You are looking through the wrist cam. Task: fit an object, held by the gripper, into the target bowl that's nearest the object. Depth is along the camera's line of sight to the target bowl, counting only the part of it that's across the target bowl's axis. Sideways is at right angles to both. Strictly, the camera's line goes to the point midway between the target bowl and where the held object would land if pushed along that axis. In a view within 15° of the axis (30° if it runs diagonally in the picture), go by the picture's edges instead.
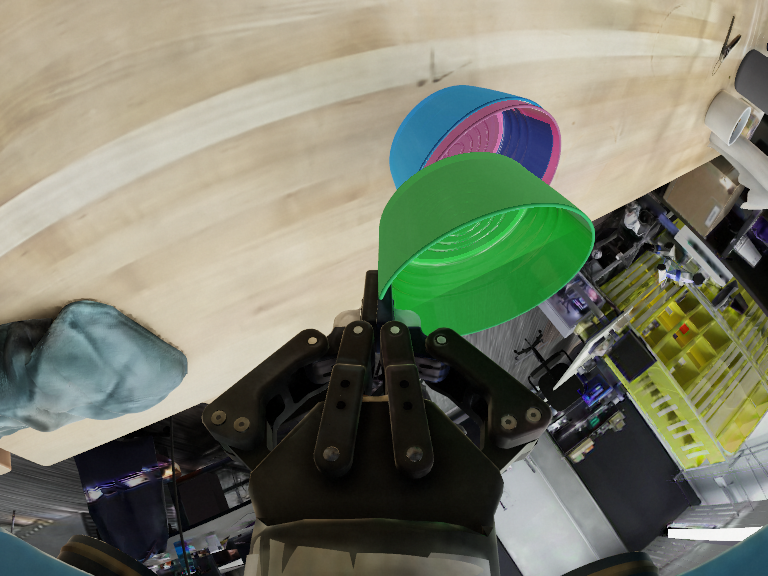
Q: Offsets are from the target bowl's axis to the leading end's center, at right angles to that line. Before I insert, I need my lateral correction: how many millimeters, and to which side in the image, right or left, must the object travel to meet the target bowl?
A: 27 mm, right

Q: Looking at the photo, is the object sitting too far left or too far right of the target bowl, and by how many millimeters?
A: Too far left, 27 mm

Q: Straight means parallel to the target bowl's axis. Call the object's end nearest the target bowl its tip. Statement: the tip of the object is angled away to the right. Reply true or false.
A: true

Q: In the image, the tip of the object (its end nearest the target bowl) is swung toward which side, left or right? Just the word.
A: right

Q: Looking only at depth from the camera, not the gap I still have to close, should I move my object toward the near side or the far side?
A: Toward the far side.

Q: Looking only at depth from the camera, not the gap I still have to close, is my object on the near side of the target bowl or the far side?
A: It's on the near side.
